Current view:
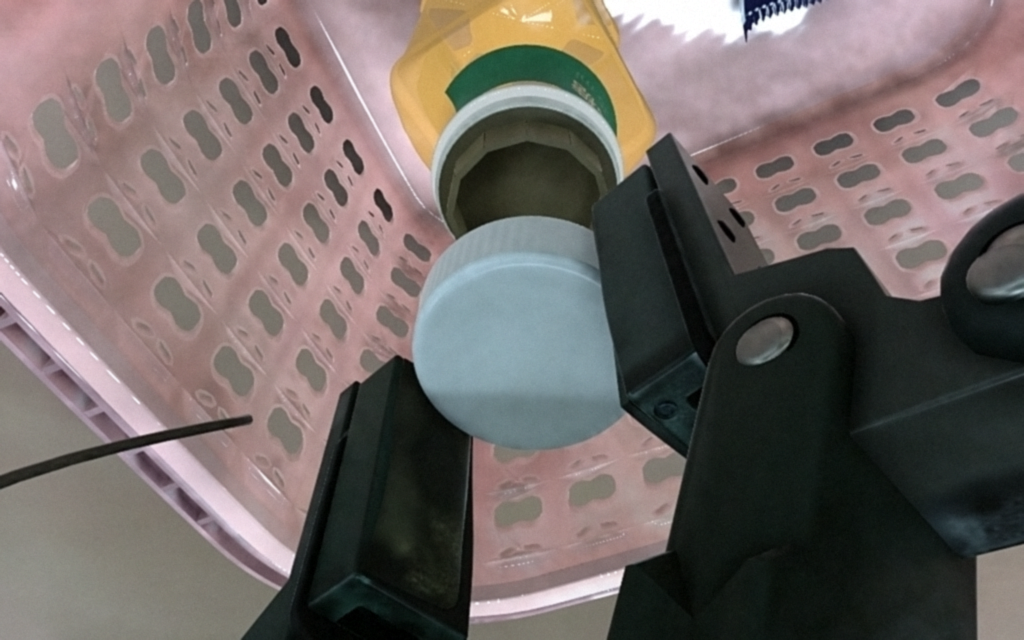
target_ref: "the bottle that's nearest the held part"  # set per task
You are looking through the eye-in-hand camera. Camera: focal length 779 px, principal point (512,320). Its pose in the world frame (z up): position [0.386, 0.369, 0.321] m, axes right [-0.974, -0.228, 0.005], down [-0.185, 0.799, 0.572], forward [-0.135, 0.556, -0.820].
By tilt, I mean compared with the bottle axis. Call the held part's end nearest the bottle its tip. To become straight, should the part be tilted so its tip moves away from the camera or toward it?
It should be tilted so its tip moves toward the camera.
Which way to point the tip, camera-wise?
Toward the camera.
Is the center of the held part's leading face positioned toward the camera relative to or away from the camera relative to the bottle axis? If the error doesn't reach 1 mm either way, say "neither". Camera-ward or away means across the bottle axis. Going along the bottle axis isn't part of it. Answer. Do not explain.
Away
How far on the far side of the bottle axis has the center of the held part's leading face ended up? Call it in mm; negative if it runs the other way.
4
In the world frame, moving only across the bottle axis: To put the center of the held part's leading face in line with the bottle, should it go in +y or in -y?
-y
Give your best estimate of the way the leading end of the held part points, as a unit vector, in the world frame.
[-0.08, 0.05, -1.00]
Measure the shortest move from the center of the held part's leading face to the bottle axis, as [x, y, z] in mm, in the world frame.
[1.0, -3.8, 0.0]
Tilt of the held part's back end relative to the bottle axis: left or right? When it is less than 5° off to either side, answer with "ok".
ok
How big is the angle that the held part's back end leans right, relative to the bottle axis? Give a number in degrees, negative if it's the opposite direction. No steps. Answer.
-4
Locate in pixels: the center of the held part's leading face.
(533,319)
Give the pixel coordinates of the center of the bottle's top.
(528,212)
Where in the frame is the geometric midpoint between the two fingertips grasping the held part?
(526,307)
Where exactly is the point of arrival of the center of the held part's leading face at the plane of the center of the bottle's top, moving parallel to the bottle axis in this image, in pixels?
(528,230)
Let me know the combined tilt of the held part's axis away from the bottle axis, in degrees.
5°
